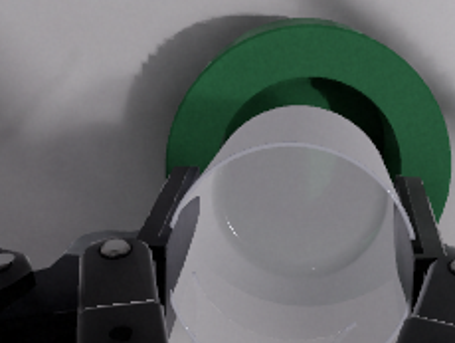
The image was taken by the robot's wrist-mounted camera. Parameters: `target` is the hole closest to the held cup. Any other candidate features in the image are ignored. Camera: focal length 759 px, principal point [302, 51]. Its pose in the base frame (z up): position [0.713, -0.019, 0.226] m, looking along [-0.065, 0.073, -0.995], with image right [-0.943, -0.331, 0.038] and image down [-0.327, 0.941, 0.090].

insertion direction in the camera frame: [-0.04, -0.09, 1.00]
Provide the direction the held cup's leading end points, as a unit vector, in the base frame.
[-0.06, -0.05, -1.00]
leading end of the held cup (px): [299, 190]
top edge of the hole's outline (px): [309, 76]
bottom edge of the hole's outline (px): [309, 258]
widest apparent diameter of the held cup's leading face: 171 px
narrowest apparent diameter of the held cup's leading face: 165 px
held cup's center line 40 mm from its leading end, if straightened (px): [306, 245]
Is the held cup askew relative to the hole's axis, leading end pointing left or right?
right
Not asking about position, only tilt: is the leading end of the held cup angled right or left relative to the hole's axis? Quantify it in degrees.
right, 4°
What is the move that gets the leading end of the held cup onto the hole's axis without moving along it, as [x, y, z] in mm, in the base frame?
[-0.8, -5.3, 0.0]
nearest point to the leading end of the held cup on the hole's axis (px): [310, 171]
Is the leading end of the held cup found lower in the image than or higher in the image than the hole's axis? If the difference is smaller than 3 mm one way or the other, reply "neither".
lower
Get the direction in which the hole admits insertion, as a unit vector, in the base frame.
[0.00, 0.00, -1.00]
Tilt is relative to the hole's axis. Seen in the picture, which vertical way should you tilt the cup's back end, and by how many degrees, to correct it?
Up, 2°
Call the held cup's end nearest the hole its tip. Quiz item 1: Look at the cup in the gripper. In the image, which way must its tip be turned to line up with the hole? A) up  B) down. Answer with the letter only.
B
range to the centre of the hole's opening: 19.5 cm
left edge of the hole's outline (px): [216, 169]
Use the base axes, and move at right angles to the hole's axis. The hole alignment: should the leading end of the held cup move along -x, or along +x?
-x
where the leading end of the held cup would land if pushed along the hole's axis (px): [299, 186]
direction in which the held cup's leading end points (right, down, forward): [0.03, -0.12, 0.99]
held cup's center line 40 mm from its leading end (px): [292, 250]
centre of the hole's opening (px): [309, 168]
